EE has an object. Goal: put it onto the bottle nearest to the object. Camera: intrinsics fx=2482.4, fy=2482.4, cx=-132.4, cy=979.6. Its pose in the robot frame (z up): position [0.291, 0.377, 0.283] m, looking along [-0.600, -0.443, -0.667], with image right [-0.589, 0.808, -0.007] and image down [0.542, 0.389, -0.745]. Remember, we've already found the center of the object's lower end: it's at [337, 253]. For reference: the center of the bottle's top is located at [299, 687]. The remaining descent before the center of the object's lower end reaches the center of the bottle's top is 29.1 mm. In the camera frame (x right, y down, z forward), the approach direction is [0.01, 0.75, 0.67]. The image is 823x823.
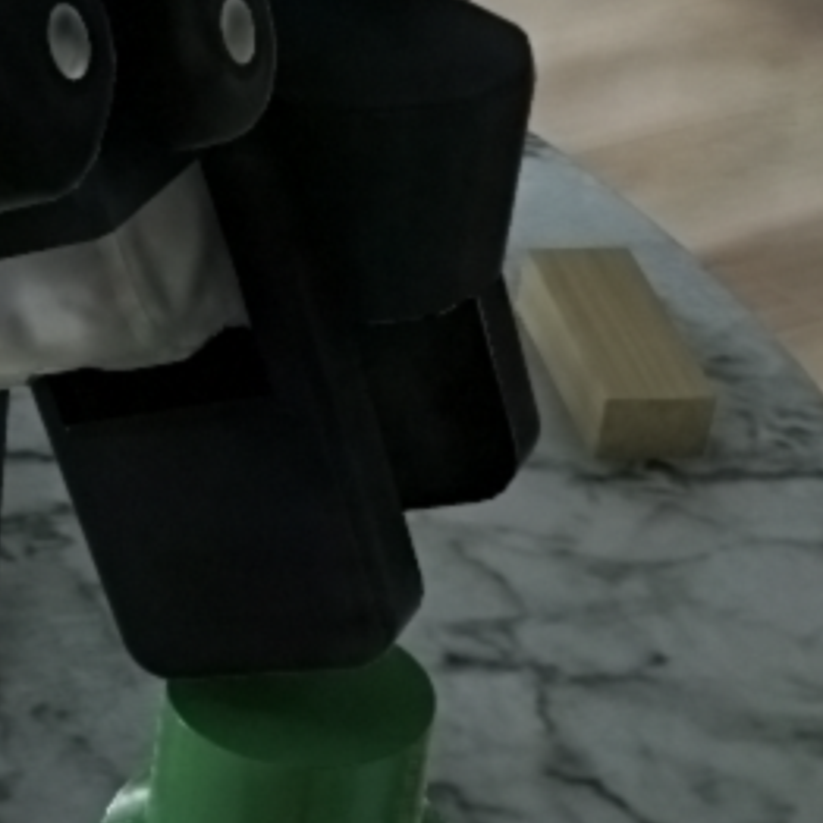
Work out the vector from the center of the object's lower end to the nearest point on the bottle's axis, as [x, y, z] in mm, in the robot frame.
[9.1, 5.6, 0.0]
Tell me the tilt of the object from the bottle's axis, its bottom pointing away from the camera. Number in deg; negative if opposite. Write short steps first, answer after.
If it were straight, the object would be seen about 65° from end-on
It's seen about 65° from end-on
Its upper end leans 65 - 65 = 0°
Answer: 0
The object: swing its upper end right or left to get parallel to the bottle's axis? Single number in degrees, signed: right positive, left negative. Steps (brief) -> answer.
Bottom at [337, 253]
10 mm back along its center line: [353, 112]
If it were straight, that would be at [355, 112]
The difference has a component of 1.7 px left
At about 15.16 px/mm, that's 1.7 / 15.16 = 0.1 mm
Its upper end leans asin(0.1 / 10) = 1° that way, so its bottom points right
Answer: 1
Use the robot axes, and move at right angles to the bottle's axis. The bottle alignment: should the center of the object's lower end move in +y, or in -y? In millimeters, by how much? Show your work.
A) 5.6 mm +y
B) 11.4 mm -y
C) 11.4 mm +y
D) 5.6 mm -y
Move right ≈ 1.3 mm, along [-0.42, 0.91, 0.00]
Move away from the camera ≈ -10.6 mm, along [-0.91, -0.42, 0.00]
y: 1.3 × 0.91 + -10.6 × -0.42 = 5.6 mm
Answer: A
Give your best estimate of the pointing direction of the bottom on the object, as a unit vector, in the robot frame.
[-0.01, 0.01, -1.00]
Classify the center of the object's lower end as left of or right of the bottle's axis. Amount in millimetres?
1.3 mm left
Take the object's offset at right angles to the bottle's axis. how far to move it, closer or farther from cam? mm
closer, 10.6 mm
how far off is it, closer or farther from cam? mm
farther, 10.6 mm
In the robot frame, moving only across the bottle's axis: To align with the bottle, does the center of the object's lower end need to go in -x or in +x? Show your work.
Move right ≈ 1.3 mm, along [-0.42, 0.91, 0.00]
Move away from the camera ≈ -10.6 mm, along [-0.91, -0.42, 0.00]
x: 1.3 × -0.42 + -10.6 × -0.91 = 9.1 mm
Answer: +x
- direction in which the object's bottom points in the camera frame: [0.02, 0.74, 0.67]
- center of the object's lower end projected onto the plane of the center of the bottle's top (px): [292, 607]
